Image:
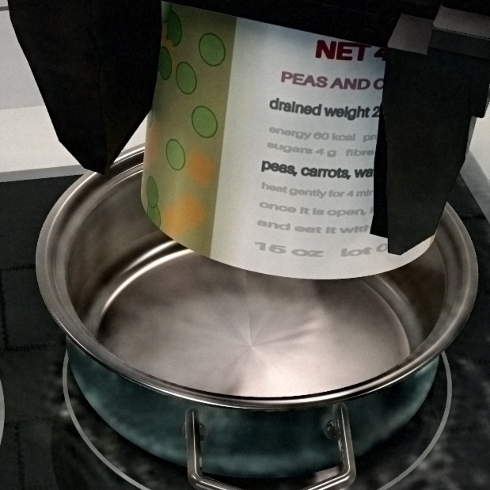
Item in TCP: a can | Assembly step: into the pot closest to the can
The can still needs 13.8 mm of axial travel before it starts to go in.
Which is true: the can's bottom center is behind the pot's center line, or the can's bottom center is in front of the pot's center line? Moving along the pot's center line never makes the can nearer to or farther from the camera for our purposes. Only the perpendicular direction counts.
in front
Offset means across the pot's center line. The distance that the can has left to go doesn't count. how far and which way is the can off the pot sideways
6.6 mm right
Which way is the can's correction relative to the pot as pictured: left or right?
Left
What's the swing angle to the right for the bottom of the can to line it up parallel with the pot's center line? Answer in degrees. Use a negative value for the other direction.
4
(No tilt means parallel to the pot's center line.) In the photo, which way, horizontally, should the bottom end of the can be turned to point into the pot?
Right
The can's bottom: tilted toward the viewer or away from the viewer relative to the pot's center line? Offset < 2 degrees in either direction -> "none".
toward
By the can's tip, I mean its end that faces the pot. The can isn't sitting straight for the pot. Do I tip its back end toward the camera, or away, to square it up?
Toward
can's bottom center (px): [288, 205]
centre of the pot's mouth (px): [256, 247]
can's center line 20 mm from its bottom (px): [299, 121]
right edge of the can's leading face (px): [435, 222]
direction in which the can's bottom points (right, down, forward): [-0.09, 0.89, 0.44]
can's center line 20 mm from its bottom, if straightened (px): [293, 129]
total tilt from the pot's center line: 12 degrees
